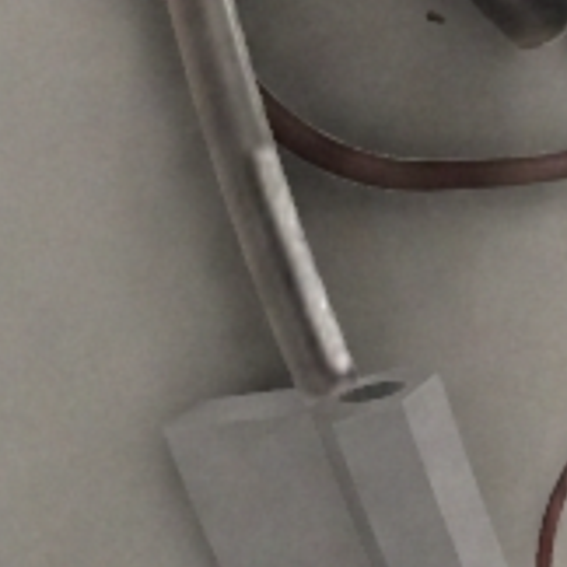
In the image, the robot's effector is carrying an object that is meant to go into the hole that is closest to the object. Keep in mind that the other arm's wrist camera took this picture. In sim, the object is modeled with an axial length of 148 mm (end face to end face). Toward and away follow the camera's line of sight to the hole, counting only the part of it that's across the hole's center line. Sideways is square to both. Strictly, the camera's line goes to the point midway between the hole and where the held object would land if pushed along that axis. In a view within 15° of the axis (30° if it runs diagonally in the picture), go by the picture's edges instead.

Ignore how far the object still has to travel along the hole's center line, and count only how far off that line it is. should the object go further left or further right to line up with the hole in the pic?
further right
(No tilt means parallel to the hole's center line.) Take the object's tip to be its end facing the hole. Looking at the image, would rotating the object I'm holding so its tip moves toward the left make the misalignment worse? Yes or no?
No
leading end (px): (333, 400)
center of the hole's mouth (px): (371, 391)
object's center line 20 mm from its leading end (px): (278, 259)
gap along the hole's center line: 2 mm
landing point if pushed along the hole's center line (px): (337, 411)
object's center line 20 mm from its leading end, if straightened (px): (288, 256)
